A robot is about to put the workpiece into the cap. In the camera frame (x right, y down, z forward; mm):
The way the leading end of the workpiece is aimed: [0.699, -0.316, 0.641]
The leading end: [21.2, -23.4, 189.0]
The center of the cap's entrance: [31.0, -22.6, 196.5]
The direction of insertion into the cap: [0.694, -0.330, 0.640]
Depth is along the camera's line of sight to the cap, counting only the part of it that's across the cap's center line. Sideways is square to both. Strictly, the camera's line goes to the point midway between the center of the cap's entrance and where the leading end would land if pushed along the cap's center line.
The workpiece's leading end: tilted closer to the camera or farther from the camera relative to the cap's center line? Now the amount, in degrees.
0°

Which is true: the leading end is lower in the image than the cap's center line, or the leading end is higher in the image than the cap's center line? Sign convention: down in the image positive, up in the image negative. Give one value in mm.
-4.9

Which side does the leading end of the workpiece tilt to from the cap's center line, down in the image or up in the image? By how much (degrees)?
1° down
